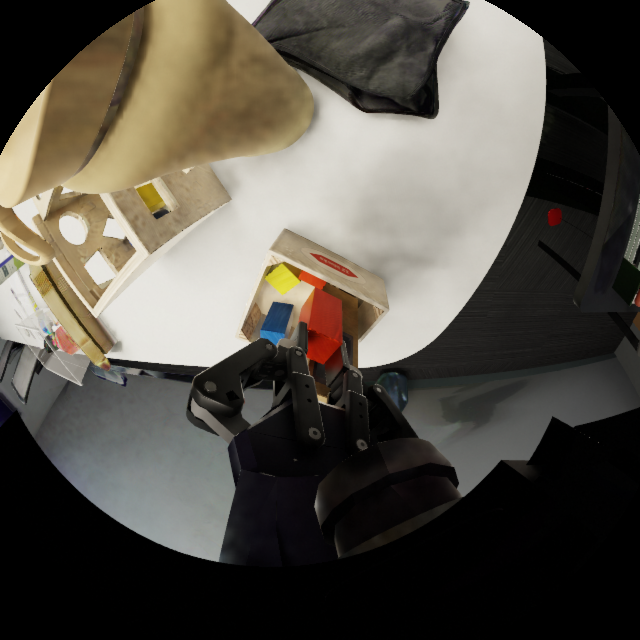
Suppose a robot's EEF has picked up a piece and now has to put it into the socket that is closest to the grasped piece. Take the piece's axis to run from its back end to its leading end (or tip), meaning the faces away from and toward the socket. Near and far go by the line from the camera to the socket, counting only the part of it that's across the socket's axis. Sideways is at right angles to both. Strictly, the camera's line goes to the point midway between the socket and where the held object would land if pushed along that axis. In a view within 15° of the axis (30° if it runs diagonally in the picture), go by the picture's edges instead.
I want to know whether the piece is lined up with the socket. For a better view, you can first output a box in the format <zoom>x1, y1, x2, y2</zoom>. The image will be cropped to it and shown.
<zoom>230, 290, 400, 460</zoom>
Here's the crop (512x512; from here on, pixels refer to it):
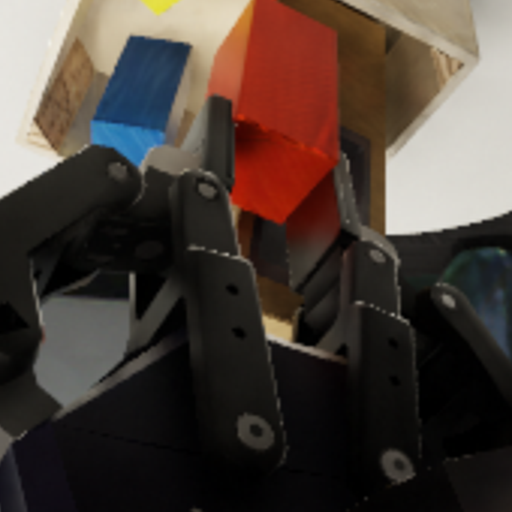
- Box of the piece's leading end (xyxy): [185, 55, 291, 227]
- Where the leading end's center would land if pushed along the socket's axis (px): (240, 140)
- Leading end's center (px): (244, 134)
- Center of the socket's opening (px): (317, 196)
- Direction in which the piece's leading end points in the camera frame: [-0.49, 0.66, 0.57]
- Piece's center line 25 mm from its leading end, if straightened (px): (286, 78)

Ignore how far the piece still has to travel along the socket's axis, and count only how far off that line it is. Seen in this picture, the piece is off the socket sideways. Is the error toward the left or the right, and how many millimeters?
Toward the left, 28 mm
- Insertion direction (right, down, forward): [-0.47, 0.64, 0.61]
